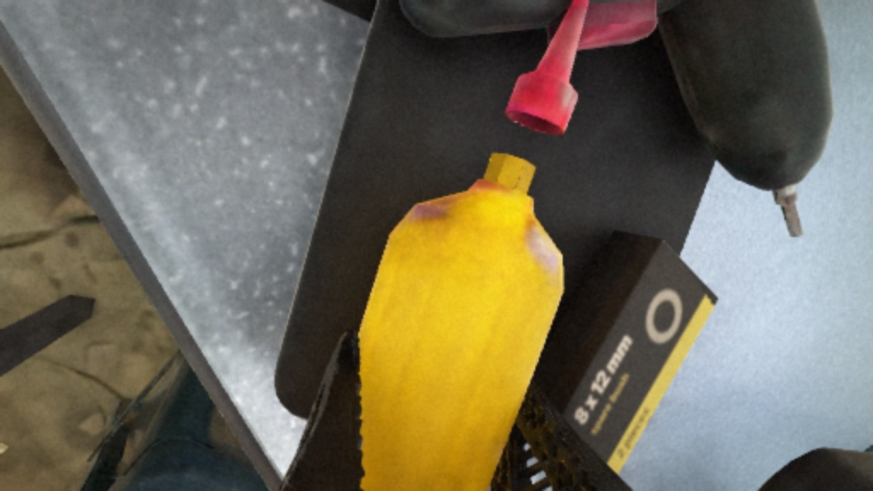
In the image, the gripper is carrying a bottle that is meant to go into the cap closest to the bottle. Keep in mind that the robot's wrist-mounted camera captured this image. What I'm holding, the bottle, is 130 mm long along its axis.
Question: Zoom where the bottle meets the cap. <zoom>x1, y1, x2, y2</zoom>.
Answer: <zoom>360, 40, 660, 340</zoom>
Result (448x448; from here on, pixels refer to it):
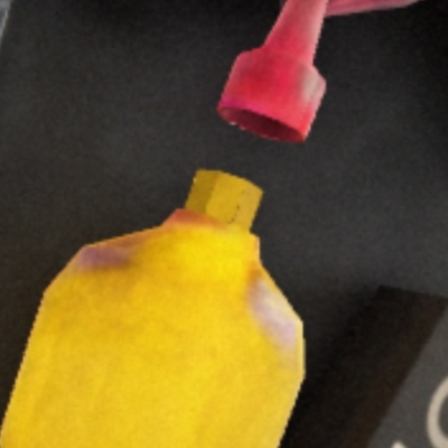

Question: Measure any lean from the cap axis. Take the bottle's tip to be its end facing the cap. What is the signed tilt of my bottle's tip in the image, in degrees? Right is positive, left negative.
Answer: -3°

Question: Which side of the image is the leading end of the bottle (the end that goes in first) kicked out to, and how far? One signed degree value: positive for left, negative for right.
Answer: 3°

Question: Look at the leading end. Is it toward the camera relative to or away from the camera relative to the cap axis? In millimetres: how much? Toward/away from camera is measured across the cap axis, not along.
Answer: Hard to tell from this view: somewhere between 7.0 mm toward and 3.0 mm away. I'd look again from closer, or from another side.

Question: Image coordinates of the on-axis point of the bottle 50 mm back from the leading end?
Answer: (151, 402)

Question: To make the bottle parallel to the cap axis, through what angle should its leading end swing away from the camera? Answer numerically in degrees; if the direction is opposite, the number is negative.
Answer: -7

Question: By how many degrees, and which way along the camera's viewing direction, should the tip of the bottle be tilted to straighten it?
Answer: 7° toward the camera

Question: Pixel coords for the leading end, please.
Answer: (228, 183)

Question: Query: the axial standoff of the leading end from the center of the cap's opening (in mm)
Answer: 14.0 mm

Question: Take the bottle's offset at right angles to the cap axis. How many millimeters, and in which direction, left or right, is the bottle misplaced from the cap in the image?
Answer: 1.6 mm, left

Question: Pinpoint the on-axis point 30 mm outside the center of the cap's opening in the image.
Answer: (206, 255)

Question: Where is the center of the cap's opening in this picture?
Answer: (260, 124)

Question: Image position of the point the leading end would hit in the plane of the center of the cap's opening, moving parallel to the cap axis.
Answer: (254, 119)

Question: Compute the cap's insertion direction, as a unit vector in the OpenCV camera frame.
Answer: [0.36, -0.92, -0.15]

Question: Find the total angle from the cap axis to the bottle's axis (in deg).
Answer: 7°
